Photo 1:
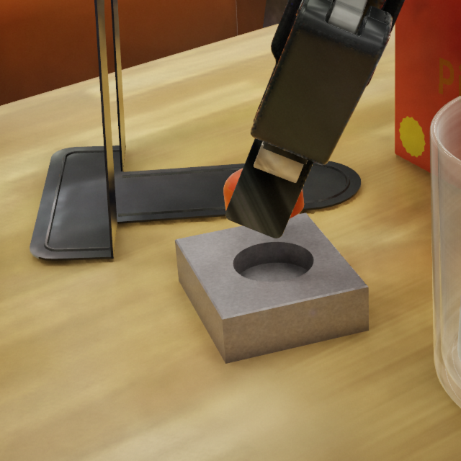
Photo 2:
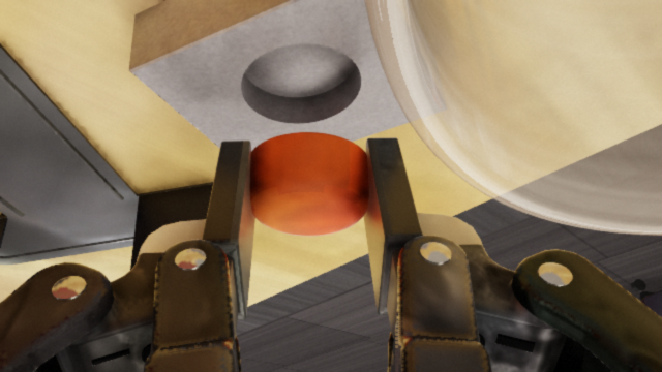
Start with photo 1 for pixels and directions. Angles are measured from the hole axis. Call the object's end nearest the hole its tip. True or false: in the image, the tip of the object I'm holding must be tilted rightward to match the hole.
False

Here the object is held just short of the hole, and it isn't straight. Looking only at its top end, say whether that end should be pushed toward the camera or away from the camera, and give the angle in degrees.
Toward the camera, 6°

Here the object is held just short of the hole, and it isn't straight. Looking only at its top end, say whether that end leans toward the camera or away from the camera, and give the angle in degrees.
Away from the camera, 6°

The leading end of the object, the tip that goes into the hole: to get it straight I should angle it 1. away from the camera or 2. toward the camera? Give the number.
1

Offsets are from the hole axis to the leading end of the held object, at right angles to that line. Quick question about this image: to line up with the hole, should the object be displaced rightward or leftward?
It should be displaced rightward.
